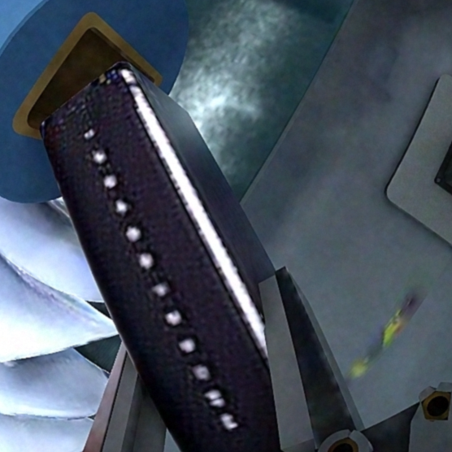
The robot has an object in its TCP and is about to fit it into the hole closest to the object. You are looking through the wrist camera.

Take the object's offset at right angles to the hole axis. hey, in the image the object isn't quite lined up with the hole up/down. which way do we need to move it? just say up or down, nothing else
up
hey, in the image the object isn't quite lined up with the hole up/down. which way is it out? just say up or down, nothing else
down
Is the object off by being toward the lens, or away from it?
Away from the lens, 3 mm.
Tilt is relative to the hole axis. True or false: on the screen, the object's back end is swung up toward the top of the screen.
False
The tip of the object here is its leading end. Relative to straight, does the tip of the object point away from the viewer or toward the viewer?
away
